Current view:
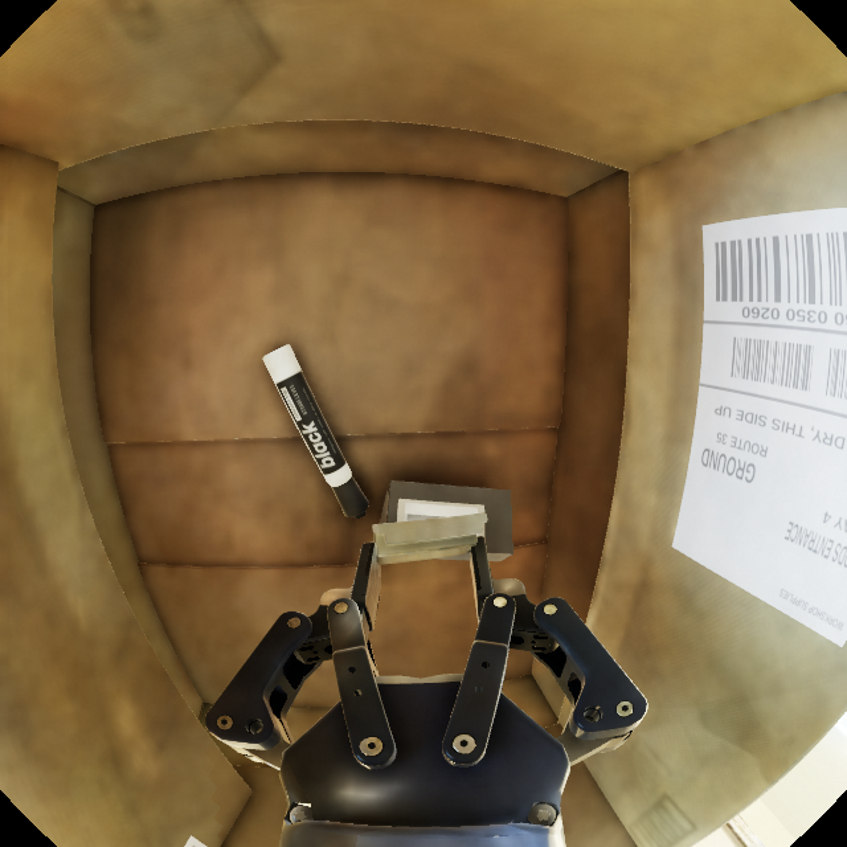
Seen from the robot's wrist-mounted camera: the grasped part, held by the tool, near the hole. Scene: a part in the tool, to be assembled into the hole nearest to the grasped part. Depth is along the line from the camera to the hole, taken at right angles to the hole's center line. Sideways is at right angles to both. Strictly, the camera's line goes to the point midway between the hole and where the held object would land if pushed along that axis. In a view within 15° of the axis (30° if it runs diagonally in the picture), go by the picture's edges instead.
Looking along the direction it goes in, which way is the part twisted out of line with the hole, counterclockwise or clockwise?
It's twisted 11° counterclockwise out of line.
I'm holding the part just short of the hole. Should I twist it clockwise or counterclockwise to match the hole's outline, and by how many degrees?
Clockwise, 11 degrees.
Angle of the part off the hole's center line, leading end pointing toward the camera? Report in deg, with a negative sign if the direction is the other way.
-12
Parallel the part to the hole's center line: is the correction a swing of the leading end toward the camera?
yes
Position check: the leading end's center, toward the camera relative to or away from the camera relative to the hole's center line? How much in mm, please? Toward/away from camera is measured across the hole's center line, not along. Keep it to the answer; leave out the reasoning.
26 mm toward
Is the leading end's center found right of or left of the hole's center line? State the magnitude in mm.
6 mm left
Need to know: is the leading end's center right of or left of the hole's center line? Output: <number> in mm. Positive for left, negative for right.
6
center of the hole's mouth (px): (441, 521)
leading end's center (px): (418, 540)
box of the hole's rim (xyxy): [403, 502, 477, 540]
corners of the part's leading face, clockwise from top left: (372, 524), (459, 515), (463, 554), (376, 564)
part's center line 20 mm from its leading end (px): (425, 541)
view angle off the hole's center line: 18°
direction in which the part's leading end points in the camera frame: [-0.17, 0.26, 0.95]
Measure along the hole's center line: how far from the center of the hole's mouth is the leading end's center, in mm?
Hard to tell from this far: roughly 28 to 52 mm. A closer look would settle it.
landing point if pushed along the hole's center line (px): (411, 554)
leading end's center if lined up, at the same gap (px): (453, 502)
